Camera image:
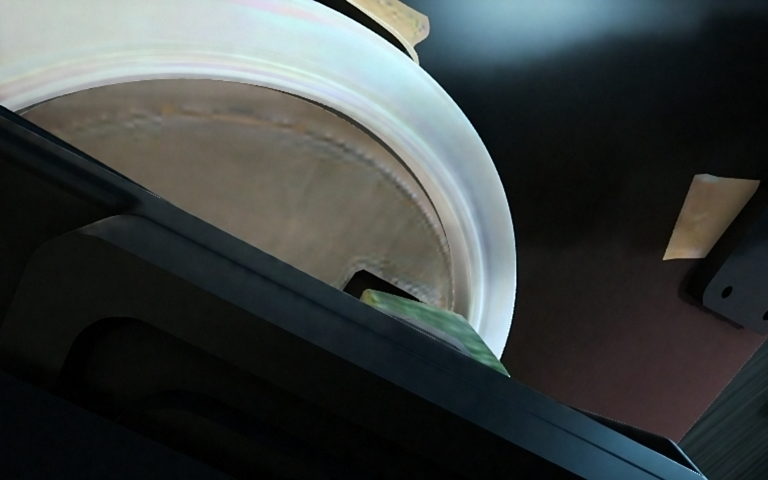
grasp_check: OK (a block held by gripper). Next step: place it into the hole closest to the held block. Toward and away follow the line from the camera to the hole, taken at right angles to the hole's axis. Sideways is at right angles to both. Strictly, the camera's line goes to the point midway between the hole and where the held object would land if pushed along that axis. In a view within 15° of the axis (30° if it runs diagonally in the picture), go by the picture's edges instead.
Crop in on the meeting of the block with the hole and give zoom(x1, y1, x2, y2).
zoom(180, 130, 530, 480)
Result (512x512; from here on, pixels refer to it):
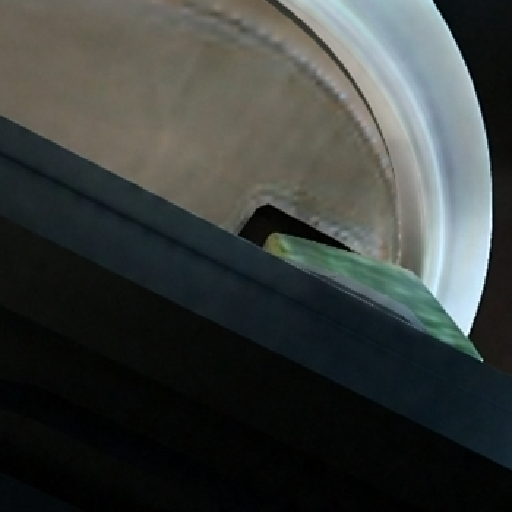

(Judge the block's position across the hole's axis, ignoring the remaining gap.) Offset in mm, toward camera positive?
7 mm

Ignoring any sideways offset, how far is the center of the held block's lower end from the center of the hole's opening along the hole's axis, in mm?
16 mm

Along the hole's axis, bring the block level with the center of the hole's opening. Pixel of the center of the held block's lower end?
(281, 272)

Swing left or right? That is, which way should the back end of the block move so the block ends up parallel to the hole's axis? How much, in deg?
right, 3 deg

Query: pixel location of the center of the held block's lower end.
(311, 320)

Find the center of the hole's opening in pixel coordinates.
(275, 306)

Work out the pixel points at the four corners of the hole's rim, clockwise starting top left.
(262, 199), (388, 265), (286, 398), (152, 351)

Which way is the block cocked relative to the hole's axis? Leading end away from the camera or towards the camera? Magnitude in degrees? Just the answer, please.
away, 8 deg

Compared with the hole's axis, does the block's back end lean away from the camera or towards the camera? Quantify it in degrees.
towards, 8 deg

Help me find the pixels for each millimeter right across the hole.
5.1

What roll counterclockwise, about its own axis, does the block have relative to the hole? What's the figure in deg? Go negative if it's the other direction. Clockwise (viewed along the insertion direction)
+13

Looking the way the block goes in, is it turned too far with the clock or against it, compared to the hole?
Against it

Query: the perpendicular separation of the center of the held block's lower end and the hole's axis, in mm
8 mm
